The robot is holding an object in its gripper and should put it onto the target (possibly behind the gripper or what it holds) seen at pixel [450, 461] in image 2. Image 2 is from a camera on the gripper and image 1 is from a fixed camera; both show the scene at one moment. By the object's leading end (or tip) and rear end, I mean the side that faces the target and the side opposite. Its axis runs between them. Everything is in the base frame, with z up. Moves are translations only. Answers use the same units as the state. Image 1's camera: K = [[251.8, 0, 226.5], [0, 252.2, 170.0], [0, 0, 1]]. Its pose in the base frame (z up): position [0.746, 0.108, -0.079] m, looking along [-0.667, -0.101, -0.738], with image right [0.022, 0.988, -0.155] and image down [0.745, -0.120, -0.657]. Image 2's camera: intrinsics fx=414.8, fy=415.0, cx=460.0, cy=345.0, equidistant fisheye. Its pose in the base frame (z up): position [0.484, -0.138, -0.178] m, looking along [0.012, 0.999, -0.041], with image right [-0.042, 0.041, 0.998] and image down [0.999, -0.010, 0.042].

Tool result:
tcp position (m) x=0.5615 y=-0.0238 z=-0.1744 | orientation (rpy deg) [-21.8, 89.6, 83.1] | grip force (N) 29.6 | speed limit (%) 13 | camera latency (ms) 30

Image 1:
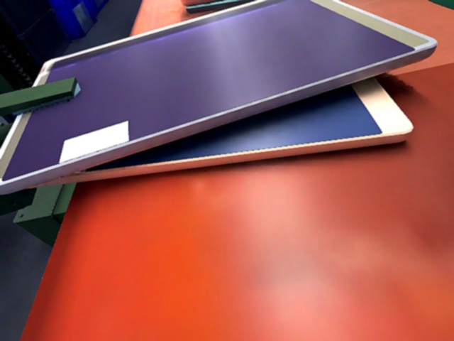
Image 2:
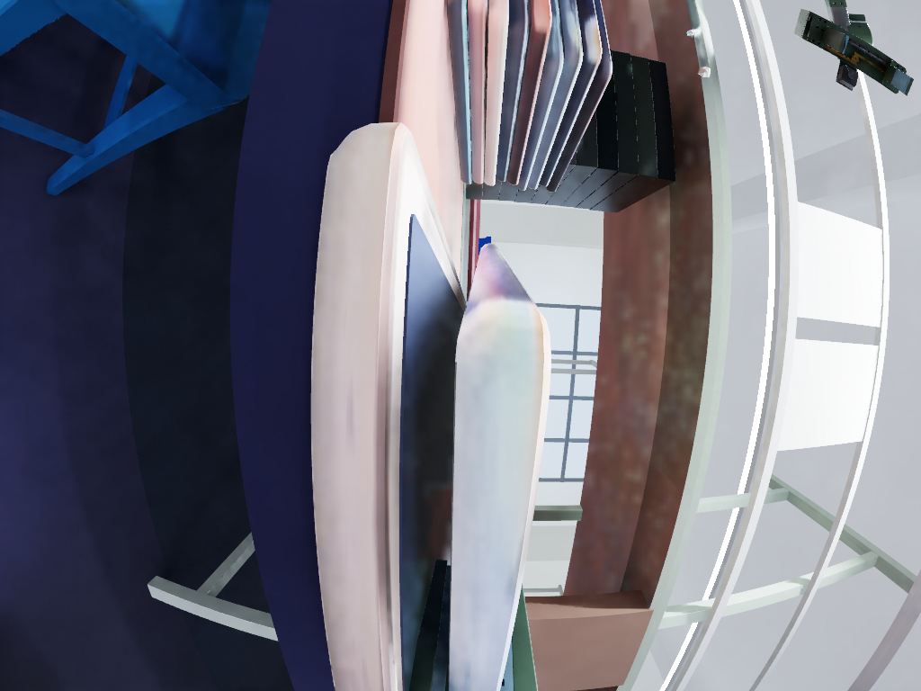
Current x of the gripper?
0.5615 m

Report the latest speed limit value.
13%
